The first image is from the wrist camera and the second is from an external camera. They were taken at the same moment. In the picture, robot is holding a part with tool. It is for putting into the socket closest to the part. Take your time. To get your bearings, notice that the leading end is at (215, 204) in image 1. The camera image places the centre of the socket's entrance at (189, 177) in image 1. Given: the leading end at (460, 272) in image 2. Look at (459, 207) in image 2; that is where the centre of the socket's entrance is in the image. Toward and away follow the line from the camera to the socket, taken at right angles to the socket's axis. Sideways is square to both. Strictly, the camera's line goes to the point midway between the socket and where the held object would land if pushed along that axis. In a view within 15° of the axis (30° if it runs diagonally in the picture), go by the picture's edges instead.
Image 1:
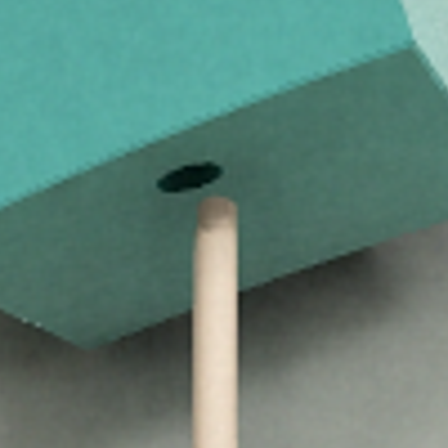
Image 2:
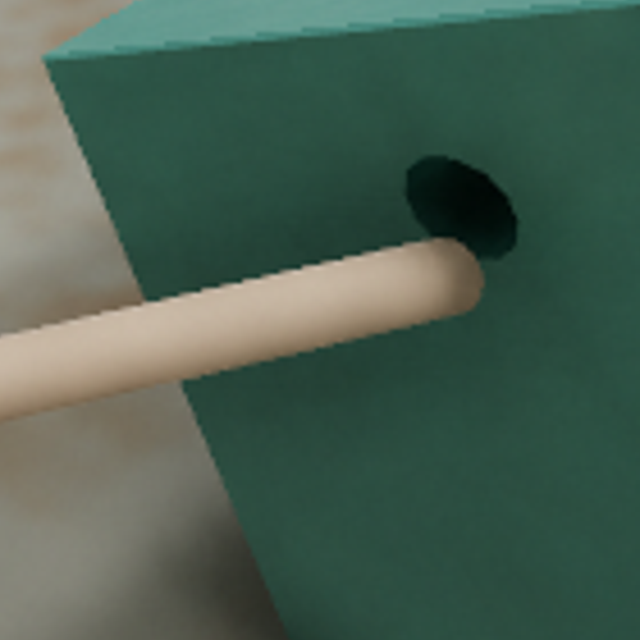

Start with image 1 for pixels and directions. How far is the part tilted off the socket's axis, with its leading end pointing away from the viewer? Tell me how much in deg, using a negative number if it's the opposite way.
12
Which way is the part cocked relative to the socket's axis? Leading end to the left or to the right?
right
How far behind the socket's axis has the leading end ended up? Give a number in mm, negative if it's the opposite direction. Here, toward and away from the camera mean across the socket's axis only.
2.1
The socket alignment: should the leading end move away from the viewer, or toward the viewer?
toward
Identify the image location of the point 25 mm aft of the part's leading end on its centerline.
(220, 405)
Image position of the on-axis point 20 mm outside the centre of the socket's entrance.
(237, 344)
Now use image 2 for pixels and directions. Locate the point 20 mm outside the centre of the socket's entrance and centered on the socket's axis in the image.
(218, 377)
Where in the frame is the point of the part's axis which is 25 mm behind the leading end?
(67, 369)
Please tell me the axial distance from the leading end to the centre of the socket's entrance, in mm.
2.9 mm
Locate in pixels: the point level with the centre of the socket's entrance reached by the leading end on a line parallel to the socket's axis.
(494, 248)
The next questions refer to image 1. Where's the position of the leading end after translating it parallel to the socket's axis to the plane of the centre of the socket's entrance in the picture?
(208, 181)
